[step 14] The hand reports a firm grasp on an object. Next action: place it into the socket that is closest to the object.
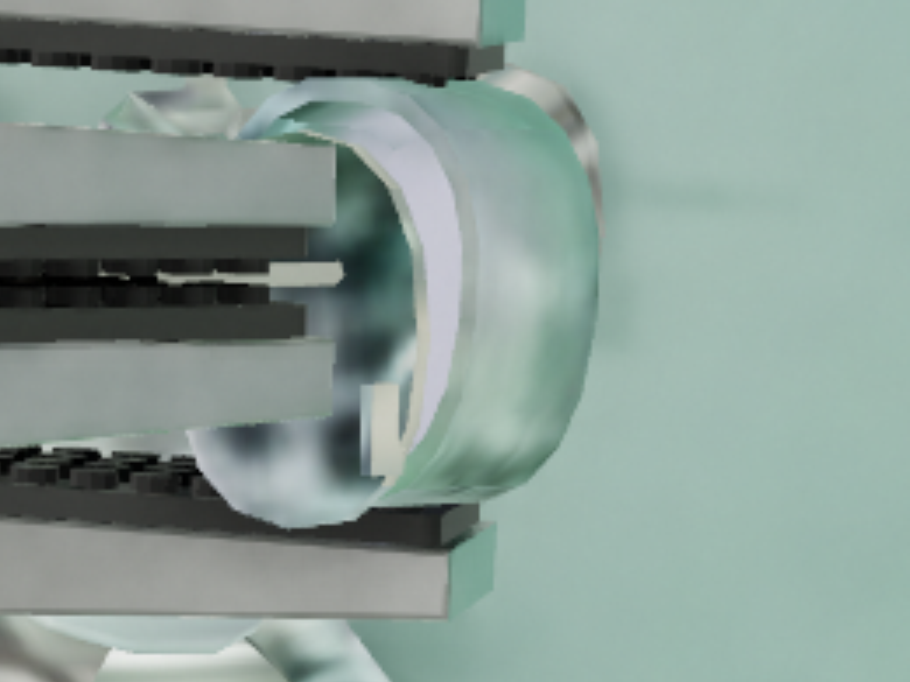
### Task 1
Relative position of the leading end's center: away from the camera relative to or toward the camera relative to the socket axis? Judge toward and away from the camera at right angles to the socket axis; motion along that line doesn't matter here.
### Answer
toward
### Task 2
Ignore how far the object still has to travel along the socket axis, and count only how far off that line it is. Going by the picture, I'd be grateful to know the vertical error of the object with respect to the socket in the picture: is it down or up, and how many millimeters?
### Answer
Down, 2 mm
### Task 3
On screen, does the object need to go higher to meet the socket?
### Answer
Yes
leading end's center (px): (305, 329)
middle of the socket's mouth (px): (335, 291)
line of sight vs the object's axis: 42 deg
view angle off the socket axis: 41 deg
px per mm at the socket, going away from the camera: 12.1
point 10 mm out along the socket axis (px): (228, 293)
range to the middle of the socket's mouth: 46.3 cm
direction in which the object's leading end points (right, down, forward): [0.69, -0.02, 0.72]
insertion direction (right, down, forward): [0.68, -0.01, 0.73]
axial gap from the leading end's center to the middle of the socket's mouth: 13 mm
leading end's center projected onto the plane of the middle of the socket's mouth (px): (439, 326)
